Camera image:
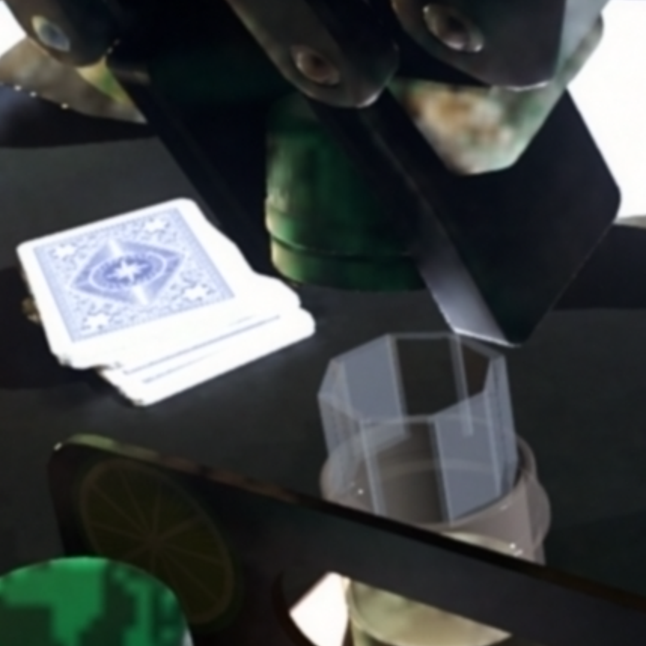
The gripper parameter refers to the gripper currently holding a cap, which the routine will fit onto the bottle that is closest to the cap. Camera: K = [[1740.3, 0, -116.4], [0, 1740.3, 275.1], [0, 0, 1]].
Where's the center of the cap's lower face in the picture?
(390, 256)
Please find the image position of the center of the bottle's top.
(411, 376)
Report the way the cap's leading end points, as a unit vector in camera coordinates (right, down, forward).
[0.11, 0.95, 0.29]
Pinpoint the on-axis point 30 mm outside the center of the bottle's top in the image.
(373, 134)
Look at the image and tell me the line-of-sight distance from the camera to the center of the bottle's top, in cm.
20.5 cm
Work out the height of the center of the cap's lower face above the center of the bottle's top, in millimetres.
15 mm
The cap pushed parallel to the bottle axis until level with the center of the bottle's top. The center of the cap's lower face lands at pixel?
(409, 375)
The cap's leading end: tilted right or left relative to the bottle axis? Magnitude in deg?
Left, 7 deg
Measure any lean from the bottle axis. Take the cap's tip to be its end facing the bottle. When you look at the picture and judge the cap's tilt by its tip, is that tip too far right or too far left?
The tip is too far left.
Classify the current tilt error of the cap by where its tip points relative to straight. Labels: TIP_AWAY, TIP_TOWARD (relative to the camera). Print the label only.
TIP_TOWARD
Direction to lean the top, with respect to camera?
Toward the camera.
